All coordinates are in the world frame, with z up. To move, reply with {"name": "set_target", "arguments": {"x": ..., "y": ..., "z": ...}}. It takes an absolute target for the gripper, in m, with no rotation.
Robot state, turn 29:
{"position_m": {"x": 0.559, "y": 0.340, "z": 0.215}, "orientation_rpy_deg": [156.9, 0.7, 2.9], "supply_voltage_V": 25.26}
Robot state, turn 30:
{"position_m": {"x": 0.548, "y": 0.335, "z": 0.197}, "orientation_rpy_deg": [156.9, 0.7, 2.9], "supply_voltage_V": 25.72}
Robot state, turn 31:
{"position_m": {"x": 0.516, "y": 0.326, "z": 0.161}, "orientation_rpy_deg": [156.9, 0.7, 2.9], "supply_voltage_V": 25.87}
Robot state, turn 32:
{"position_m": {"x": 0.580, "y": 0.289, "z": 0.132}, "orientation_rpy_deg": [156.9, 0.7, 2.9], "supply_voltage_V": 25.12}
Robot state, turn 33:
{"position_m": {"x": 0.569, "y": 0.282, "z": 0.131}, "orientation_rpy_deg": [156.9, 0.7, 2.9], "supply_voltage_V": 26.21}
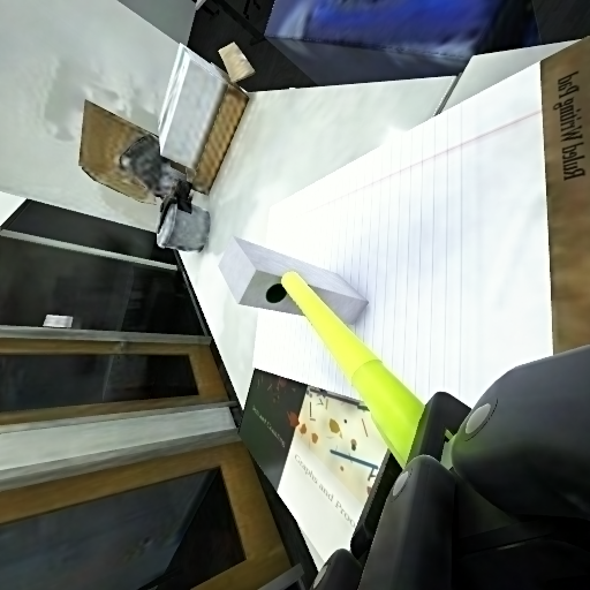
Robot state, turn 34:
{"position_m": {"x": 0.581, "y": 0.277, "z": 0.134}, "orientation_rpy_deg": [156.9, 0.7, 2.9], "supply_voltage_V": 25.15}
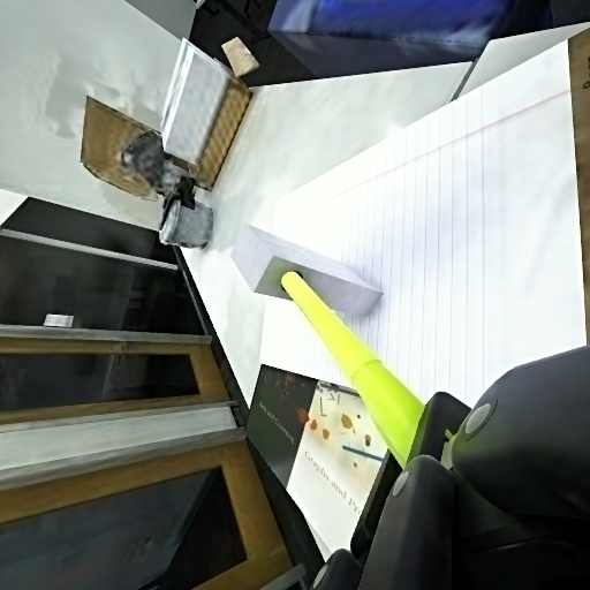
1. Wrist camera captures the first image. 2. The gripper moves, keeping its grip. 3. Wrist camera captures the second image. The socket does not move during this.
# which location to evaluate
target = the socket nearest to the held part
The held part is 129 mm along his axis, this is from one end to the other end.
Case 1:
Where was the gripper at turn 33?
{"x": 0.569, "y": 0.282, "z": 0.131}
